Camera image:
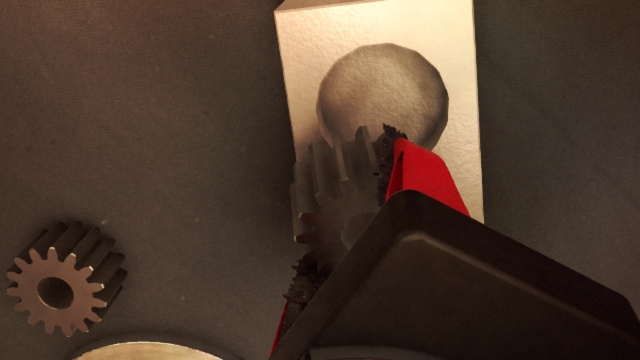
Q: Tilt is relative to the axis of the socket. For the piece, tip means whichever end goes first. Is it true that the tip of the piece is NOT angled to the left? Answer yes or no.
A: no

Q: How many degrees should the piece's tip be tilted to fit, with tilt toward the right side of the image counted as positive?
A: 11.4°

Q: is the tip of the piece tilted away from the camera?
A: no

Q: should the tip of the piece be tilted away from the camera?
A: yes

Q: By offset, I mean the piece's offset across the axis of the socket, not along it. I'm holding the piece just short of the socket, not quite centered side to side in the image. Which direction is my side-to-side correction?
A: Rightward.

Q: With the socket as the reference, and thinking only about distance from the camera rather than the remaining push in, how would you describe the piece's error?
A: Further from the camera than the target
